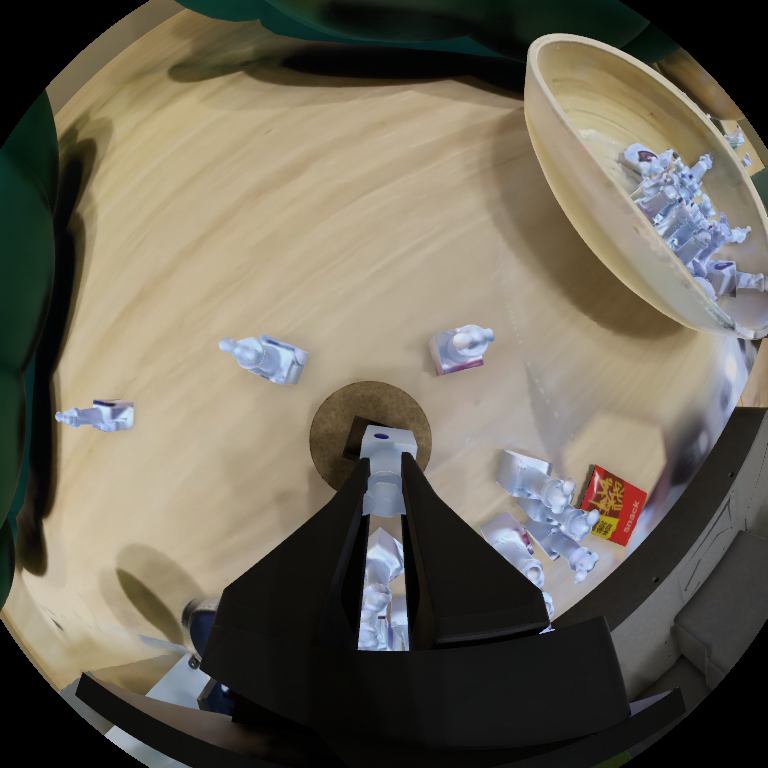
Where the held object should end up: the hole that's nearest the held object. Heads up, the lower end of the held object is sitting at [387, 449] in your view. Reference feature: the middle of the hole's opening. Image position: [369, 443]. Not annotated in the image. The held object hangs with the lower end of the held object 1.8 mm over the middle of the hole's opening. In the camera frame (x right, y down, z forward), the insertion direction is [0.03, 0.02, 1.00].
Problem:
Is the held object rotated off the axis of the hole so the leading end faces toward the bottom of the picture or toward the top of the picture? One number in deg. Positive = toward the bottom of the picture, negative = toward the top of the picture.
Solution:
-4

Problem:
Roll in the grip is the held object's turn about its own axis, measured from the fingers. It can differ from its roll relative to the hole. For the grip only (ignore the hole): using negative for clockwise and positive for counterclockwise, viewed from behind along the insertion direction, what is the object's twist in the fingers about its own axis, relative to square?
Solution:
-8°

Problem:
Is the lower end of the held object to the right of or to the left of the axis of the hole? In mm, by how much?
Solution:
9 mm right

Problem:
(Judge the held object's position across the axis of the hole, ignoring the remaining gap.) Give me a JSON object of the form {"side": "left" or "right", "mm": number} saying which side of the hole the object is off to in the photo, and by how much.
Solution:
{"side": "right", "mm": 9}

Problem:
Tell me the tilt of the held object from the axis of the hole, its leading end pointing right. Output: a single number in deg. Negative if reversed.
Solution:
0

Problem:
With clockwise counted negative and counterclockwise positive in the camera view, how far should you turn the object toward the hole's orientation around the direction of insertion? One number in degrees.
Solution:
-10°

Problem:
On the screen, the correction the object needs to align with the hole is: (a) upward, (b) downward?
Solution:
(a) upward

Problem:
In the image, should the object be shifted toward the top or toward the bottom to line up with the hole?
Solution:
Toward the top
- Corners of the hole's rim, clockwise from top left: [355, 414], [398, 429], [384, 471], [341, 456]
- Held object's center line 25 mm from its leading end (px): [386, 462]
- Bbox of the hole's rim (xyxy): [341, 414, 398, 471]
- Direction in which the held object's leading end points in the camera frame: [0.02, -0.05, 1.00]
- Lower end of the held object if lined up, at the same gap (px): [369, 444]
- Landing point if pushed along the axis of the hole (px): [387, 448]
